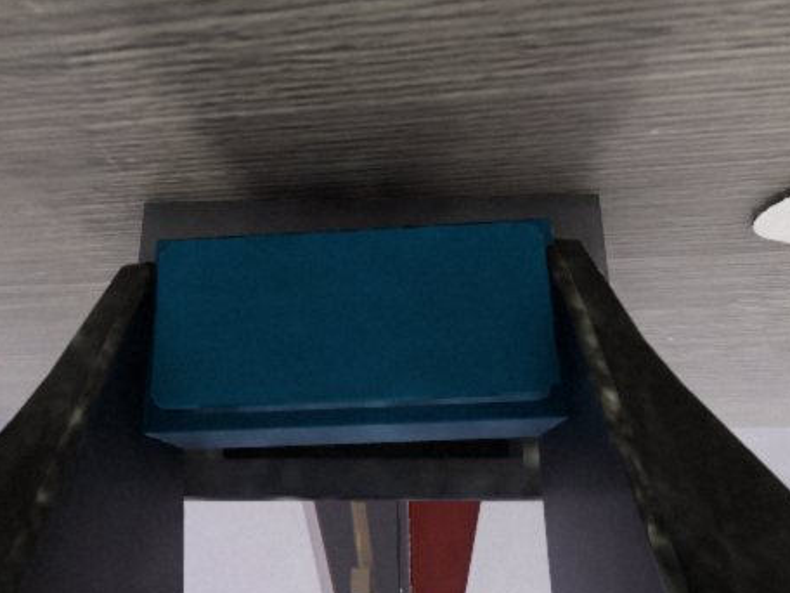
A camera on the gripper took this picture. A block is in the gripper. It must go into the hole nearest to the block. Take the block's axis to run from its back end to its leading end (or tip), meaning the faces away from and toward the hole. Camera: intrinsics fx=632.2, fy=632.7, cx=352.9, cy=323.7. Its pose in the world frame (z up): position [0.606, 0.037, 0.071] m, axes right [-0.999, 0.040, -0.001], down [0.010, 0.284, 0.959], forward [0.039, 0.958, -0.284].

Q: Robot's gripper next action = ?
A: It's lined up and straight, so guide it straight in.
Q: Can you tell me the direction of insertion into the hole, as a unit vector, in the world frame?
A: [0.00, 1.00, 0.00]
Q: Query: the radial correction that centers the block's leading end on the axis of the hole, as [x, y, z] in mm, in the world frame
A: [-0.1, 0.0, -0.2]
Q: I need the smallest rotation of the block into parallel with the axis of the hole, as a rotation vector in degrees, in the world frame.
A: [-2, 0, -2]
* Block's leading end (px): (359, 355)
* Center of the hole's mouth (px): (363, 378)
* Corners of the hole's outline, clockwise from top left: (216, 305), (512, 301), (523, 458), (206, 458)
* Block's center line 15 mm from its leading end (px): (353, 330)
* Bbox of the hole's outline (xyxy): [206, 301, 523, 458]
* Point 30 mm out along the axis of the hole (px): (358, 342)
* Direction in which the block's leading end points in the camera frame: [0.07, 0.31, 0.95]
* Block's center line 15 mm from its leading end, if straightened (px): (356, 332)
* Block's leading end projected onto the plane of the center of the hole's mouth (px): (362, 378)
